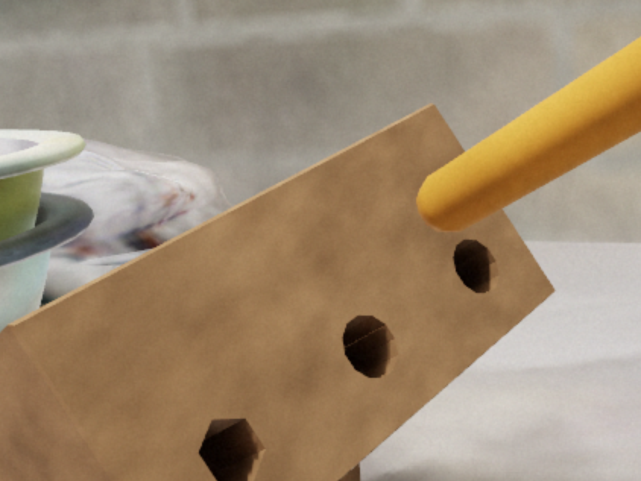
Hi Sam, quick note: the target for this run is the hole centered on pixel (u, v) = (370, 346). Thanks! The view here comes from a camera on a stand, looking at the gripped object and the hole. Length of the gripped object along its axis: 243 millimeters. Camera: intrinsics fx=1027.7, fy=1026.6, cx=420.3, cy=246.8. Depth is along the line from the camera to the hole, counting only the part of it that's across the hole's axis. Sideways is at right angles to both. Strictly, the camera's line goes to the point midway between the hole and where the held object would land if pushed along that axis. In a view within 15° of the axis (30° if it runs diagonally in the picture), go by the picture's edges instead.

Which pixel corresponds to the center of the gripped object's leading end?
(437,208)
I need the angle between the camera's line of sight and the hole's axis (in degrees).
39.6°
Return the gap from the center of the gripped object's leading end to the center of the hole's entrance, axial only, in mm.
23 mm
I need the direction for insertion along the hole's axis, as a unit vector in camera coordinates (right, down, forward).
[-0.60, 0.37, 0.71]
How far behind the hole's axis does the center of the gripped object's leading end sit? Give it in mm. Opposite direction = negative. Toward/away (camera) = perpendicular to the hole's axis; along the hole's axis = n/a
-3
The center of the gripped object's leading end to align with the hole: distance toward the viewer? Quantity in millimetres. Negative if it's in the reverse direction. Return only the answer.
-3
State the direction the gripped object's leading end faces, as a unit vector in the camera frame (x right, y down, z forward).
[-0.60, 0.34, 0.72]
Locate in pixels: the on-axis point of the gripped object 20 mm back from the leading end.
(577,122)
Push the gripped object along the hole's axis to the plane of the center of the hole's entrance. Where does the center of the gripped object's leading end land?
(315,287)
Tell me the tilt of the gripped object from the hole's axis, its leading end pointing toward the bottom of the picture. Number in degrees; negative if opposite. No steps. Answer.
-1.4
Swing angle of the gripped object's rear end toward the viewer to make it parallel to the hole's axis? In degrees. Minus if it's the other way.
-0.9
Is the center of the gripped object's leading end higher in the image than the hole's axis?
yes
